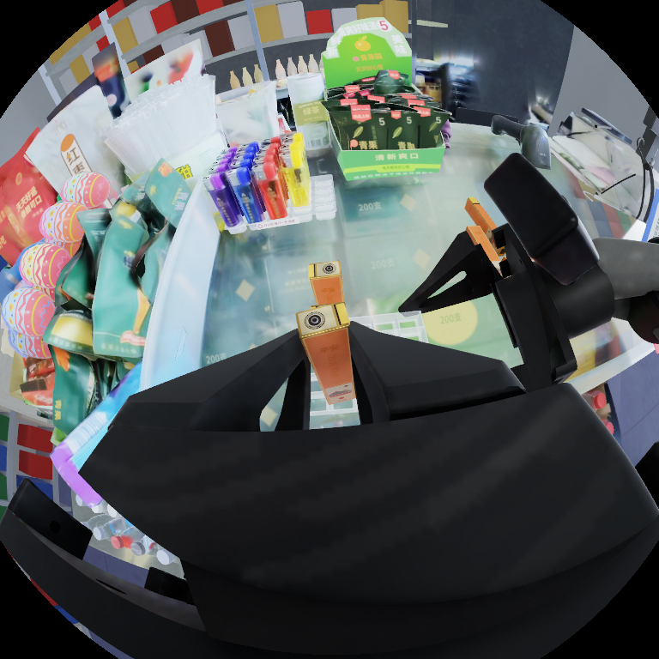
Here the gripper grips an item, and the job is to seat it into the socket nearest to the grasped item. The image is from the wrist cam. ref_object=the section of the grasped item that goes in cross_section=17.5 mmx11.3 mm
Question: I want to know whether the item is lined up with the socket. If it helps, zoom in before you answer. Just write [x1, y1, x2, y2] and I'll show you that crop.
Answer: [290, 330, 390, 430]
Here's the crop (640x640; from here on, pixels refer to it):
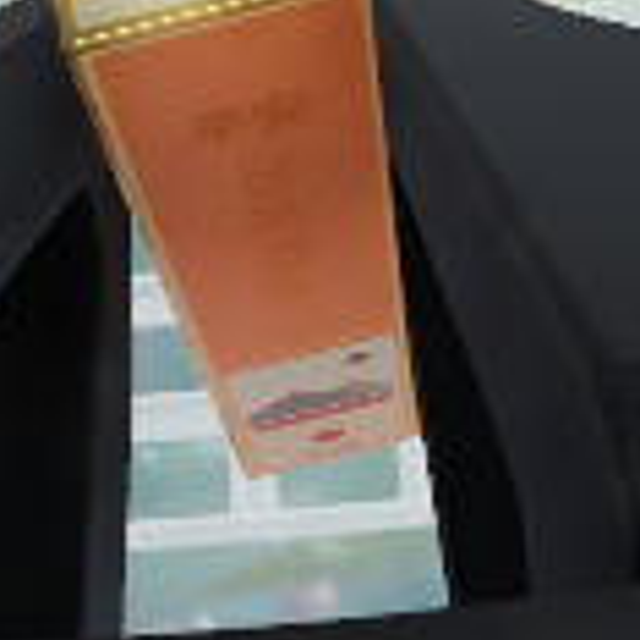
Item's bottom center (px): (321, 406)
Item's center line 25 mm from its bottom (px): (297, 310)
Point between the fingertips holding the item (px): (242, 52)
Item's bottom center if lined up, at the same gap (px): (318, 402)
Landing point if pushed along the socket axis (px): (333, 449)
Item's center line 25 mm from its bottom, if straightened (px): (302, 336)
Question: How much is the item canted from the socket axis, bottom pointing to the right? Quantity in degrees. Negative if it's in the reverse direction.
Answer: 1
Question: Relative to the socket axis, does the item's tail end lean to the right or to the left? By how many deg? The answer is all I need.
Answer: 1° left
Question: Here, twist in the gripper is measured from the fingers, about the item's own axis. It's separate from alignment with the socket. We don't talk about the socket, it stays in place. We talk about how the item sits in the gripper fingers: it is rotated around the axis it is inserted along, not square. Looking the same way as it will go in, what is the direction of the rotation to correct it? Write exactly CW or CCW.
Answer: CW
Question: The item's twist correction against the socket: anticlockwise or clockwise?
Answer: The twist correction is clockwise.
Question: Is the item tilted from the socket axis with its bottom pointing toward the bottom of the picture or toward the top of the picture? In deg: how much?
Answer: 5° down
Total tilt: 5°
